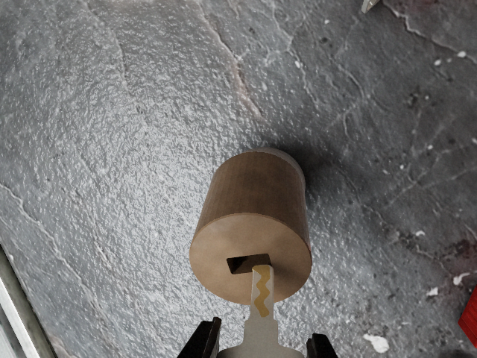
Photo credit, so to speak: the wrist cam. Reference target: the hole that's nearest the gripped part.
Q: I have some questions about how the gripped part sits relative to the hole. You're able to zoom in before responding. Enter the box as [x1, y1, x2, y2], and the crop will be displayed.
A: [180, 218, 320, 358]
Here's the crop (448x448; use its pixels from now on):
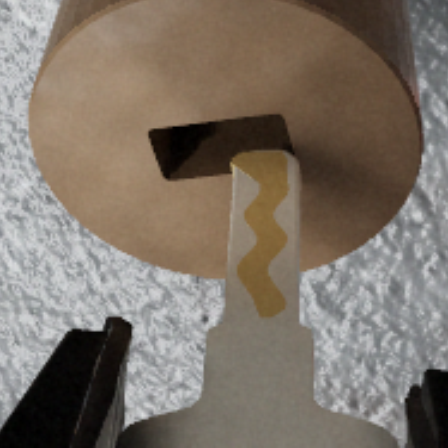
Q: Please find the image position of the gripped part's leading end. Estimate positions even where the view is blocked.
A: [265, 156]
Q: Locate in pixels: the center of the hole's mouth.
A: [221, 148]
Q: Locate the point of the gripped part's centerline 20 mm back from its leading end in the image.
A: [258, 309]
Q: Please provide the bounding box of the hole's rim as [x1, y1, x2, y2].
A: [145, 112, 297, 181]
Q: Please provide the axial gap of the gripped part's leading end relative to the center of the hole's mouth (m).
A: 0.001
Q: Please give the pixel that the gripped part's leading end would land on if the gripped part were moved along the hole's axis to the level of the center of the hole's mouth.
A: [266, 149]
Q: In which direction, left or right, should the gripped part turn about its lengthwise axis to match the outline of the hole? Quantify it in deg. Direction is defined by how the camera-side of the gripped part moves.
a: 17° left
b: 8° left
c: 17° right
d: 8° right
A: b
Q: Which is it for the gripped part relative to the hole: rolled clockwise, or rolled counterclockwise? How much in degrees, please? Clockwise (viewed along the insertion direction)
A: 8° clockwise
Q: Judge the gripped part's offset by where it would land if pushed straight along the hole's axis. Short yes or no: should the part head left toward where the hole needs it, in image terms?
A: Yes
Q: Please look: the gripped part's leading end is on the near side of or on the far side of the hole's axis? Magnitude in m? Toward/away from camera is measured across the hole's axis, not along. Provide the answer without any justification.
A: 0.000 m
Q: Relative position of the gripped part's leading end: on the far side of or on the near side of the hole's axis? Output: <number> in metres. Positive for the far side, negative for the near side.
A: 0.000
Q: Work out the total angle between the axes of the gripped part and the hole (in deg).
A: 0
